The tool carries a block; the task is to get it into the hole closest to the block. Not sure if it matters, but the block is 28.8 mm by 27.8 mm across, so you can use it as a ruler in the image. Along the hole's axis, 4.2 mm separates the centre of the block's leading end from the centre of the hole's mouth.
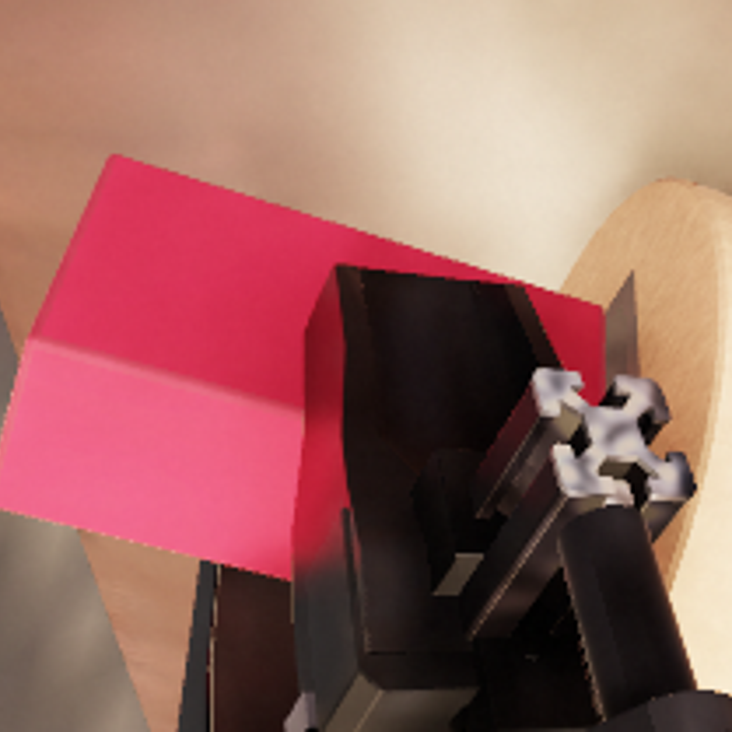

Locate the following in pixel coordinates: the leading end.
(558, 469)

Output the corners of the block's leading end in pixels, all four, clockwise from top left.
(607, 305), (613, 501), (508, 638), (516, 443)

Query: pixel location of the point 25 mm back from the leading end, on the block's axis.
(357, 412)

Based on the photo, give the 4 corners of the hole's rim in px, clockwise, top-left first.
(624, 299), (632, 484), (522, 630), (529, 441)

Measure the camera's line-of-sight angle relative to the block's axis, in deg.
72

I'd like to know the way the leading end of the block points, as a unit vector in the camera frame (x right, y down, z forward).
[0.92, 0.32, 0.23]

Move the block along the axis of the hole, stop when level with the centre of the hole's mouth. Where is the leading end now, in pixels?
(591, 479)

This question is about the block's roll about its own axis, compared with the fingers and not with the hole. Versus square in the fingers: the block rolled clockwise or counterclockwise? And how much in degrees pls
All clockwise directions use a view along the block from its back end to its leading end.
2° clockwise

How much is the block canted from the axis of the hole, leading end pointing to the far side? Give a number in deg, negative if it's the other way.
0

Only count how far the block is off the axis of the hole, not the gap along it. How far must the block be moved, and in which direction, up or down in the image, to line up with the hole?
1.5 mm up

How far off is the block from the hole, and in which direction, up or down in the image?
1.5 mm down

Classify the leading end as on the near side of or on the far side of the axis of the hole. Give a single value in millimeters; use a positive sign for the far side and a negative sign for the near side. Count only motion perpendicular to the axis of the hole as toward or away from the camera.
-7.7
